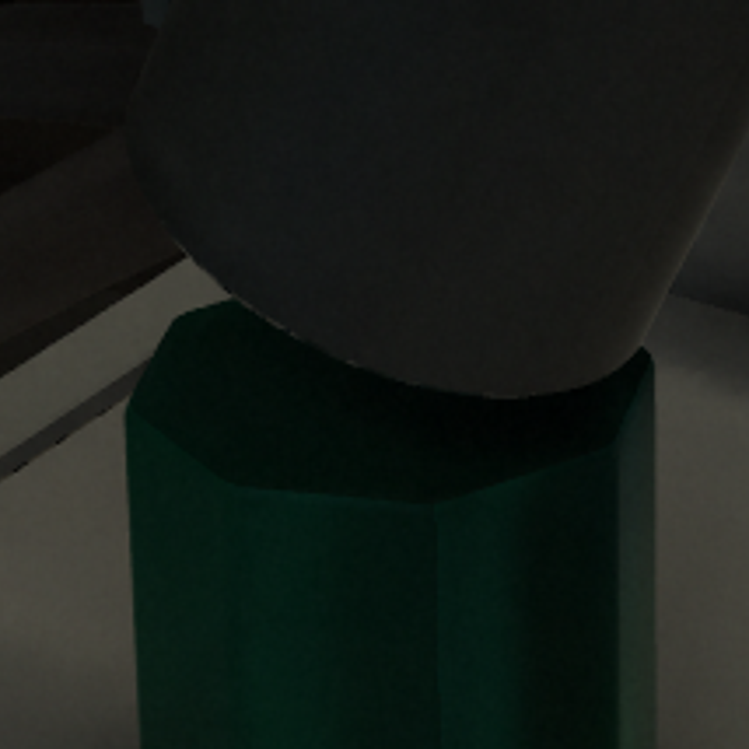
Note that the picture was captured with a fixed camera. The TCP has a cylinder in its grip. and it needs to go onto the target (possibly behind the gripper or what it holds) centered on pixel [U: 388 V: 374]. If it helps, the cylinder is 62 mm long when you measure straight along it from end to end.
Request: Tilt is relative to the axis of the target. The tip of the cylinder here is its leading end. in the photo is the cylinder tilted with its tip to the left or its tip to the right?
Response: left
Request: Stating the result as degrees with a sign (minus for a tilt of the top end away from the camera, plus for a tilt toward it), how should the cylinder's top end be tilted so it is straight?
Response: -8.3°
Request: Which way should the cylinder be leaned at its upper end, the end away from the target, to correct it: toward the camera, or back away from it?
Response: Back away from it
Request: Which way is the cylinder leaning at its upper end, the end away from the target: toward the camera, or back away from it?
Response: Toward the camera
